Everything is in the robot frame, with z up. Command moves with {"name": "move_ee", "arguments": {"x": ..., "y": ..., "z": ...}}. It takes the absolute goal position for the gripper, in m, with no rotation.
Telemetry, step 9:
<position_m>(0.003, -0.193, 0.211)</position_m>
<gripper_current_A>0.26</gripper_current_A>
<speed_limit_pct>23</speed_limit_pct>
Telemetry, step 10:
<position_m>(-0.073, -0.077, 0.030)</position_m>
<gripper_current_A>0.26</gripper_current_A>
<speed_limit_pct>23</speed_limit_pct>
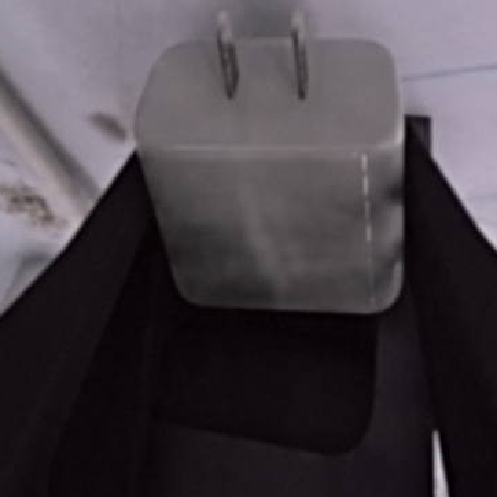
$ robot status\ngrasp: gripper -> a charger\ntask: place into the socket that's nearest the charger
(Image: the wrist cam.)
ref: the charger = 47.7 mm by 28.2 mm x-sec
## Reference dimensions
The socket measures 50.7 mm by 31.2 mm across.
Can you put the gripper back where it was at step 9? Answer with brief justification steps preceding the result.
Now at (-0.073, -0.077, 0.030)
Move by (0.076, -0.116, 0.181)
x: -0.073 + 0.076 = 0.003
y: -0.077 - 0.116 = -0.193
z: 0.030 + 0.181 = 0.211
Answer: {"name": "move_ee", "arguments": {"x": 0.003, "y": -0.193, "z": 0.211}}
